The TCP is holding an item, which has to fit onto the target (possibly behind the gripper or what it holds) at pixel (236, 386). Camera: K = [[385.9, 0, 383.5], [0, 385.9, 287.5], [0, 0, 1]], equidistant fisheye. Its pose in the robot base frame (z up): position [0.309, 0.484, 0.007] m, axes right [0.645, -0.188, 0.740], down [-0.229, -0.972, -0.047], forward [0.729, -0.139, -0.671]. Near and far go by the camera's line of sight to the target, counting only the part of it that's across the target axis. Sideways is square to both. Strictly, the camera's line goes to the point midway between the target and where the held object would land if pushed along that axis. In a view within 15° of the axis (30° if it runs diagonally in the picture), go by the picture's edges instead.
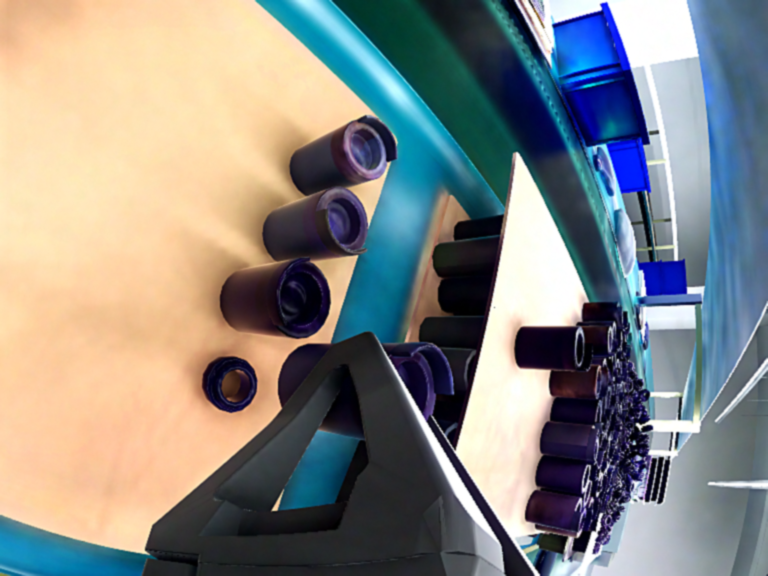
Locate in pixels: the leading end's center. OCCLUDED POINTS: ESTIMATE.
[310, 385]
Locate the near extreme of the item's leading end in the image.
[277, 374]
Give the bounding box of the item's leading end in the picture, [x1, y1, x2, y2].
[276, 343, 340, 426]
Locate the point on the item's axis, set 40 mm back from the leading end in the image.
[400, 394]
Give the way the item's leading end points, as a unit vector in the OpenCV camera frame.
[-0.78, 0.10, 0.62]
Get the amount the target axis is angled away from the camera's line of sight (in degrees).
27.7°
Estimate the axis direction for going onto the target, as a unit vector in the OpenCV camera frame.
[-0.74, 0.05, 0.67]
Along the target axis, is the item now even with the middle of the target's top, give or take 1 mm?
No
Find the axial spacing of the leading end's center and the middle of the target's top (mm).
41 mm
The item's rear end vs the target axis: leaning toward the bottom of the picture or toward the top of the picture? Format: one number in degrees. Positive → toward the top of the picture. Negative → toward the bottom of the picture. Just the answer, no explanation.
4.2
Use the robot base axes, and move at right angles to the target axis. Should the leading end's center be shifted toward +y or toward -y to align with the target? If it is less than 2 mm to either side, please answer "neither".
-y
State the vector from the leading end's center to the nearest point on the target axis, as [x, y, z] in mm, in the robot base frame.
[-11.0, -2.8, 0.0]
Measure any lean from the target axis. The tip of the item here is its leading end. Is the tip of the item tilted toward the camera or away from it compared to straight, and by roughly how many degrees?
Toward the camera, 2.2°
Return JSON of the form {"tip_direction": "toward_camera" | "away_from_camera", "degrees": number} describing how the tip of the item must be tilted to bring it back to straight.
{"tip_direction": "away_from_camera", "degrees": 2.2}
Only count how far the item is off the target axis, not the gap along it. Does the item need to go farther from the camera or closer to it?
Closer to the camera, by 7 mm.
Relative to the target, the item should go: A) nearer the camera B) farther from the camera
A
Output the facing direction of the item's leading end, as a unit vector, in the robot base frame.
[-0.07, -0.04, -1.00]
